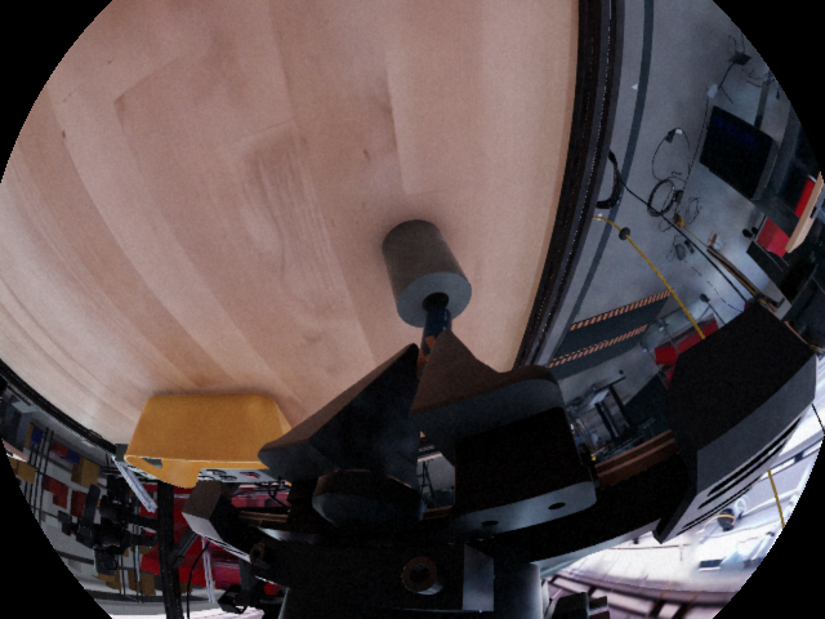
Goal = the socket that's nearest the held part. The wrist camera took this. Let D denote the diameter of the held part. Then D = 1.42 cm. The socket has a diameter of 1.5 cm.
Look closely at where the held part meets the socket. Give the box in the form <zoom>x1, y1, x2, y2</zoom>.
<zoom>370, 250, 500, 380</zoom>
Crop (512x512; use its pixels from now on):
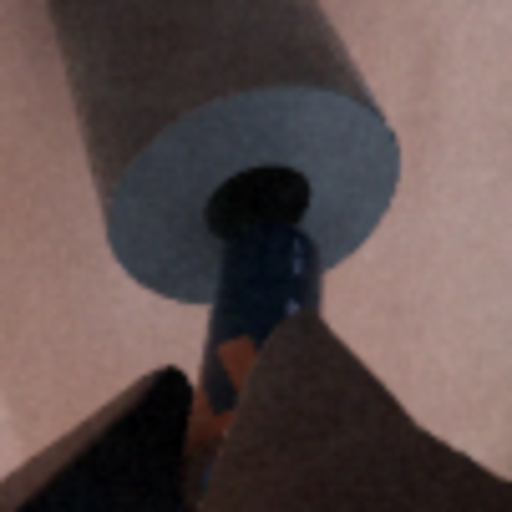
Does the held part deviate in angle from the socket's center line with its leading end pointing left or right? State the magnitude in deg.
12° right
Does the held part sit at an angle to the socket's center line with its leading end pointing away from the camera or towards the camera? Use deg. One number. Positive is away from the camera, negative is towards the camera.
27
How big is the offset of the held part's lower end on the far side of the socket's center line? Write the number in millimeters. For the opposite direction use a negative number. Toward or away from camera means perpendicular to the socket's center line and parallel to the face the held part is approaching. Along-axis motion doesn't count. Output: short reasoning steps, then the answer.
Leading end at (271, 266), socket at (258, 206)
Gap along the axis ≈ 4.2 mm
Pushed straight in, it lands at (262, 244)
Its miss has a component of 37.2 px away from the camera
Scale that way ≈ 4.73 px/mm
Offset = 37.2 / 4.73 = 7.9 mm
=> 7.9
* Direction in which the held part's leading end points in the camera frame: [0.13, -0.43, 0.89]
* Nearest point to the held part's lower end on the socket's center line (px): (267, 228)
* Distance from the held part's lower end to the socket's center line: 8.0 mm
